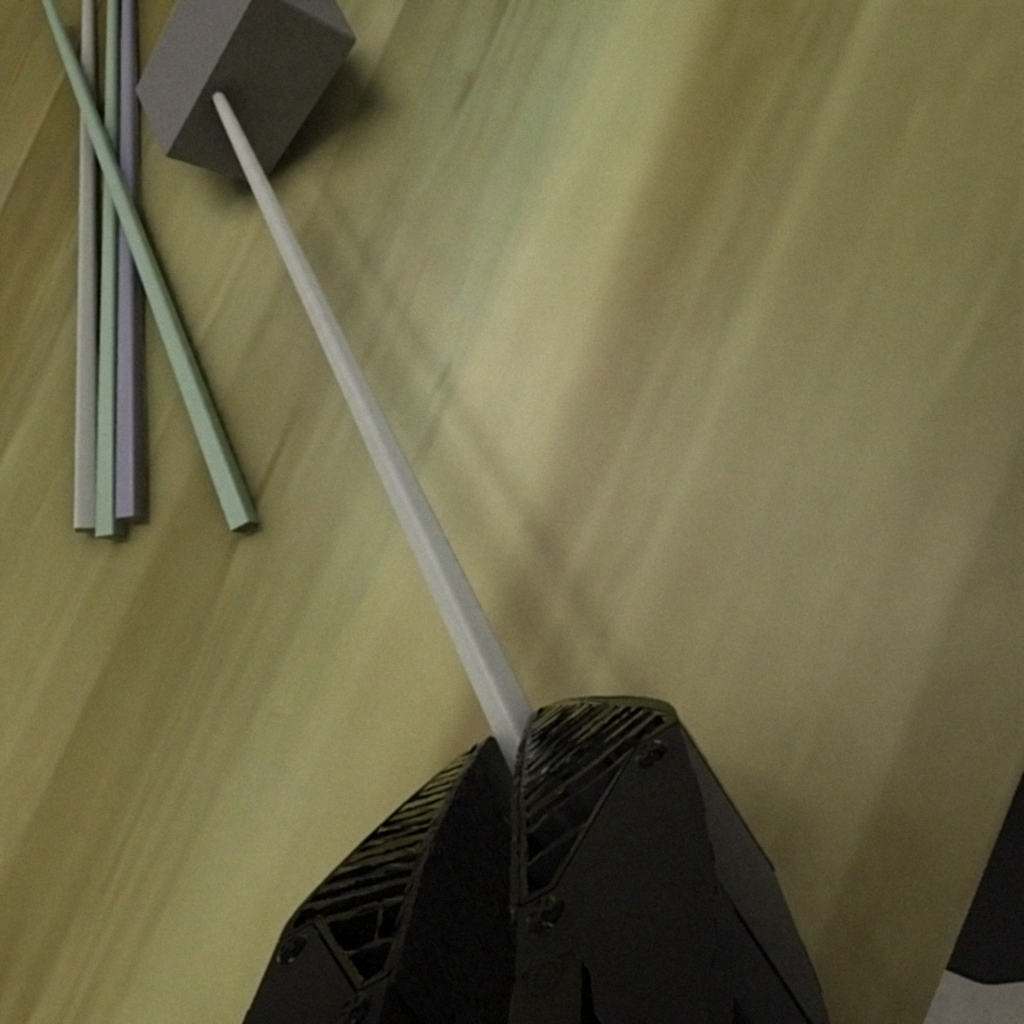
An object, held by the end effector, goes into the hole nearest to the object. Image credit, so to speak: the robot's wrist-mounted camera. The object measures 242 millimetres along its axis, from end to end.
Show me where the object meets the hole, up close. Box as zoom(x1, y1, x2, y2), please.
zoom(150, 50, 260, 160)
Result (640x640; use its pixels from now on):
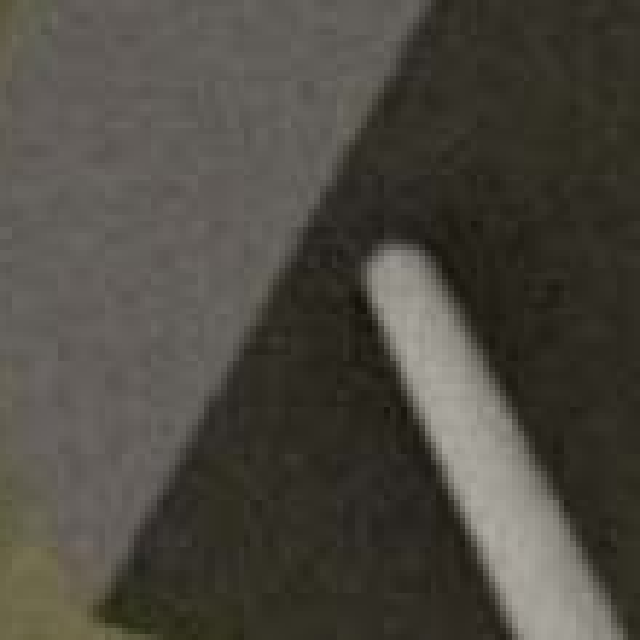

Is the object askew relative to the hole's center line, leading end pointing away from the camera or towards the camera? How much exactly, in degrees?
away, 10 deg

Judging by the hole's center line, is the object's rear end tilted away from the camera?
no

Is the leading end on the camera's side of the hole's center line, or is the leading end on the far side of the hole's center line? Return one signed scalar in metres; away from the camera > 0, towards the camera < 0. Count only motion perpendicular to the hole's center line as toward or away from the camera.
-0.0032

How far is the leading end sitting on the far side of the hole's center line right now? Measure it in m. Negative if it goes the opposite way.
-0.0032
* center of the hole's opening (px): (406, 301)
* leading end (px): (398, 271)
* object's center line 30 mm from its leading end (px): (555, 604)
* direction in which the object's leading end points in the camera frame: [-0.43, -0.80, 0.42]
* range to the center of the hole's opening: 29.8 cm
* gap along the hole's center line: 0.0014 m
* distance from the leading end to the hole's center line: 0.0032 m
